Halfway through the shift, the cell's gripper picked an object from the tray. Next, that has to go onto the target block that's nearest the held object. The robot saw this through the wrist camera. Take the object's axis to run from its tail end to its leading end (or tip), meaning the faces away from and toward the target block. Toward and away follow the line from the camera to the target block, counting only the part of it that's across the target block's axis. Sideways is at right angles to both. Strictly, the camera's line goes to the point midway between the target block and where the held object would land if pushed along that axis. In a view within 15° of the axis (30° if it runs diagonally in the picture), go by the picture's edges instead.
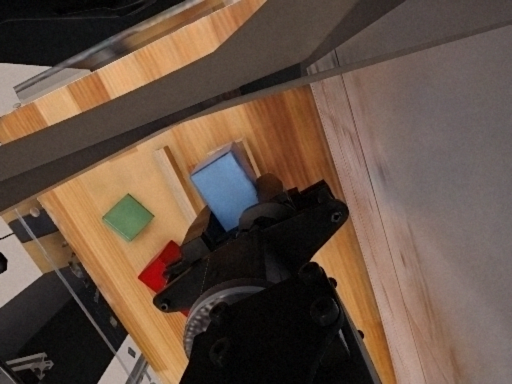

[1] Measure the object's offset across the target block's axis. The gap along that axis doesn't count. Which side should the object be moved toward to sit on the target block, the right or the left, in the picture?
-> left
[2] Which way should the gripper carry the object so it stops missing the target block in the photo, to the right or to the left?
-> It should carry it to the left.
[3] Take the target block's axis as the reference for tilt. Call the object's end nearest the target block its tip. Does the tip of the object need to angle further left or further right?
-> Further right
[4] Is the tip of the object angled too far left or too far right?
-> Too far left
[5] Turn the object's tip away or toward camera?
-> toward
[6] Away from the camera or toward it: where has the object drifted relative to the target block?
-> Toward it
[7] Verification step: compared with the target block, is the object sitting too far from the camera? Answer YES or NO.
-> NO
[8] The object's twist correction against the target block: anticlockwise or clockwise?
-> The twist correction is clockwise.
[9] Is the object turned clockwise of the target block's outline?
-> No.
